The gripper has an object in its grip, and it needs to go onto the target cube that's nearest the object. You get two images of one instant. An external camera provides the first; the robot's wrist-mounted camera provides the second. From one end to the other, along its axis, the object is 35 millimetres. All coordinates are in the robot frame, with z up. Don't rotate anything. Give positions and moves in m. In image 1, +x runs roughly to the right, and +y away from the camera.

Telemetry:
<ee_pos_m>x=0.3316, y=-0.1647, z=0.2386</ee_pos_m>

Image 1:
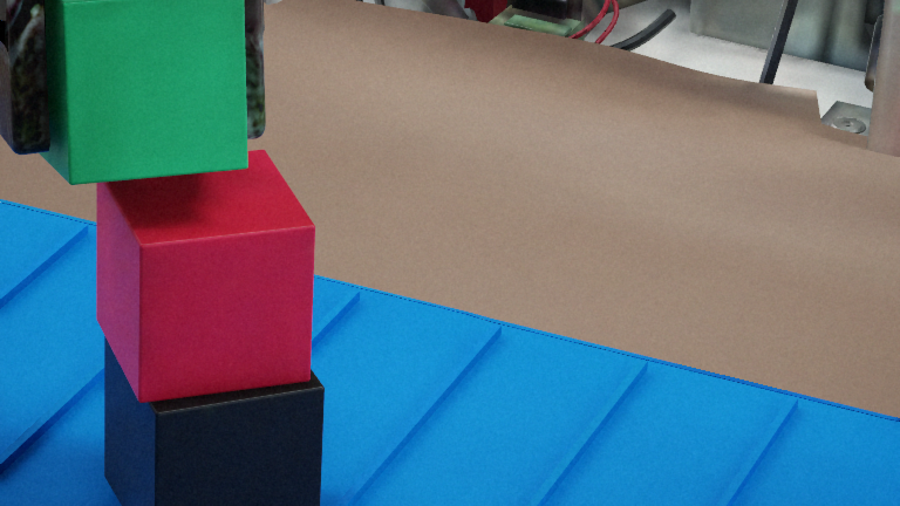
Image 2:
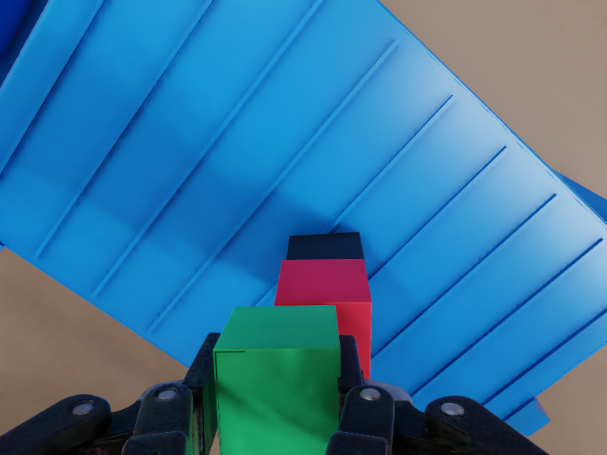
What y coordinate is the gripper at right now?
-0.1647

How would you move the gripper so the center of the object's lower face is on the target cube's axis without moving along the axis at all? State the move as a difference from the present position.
x=0.0133, y=0.0020, z=0.0000

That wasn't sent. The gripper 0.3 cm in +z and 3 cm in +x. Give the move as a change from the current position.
x=0.0300, y=0.0000, z=0.0030
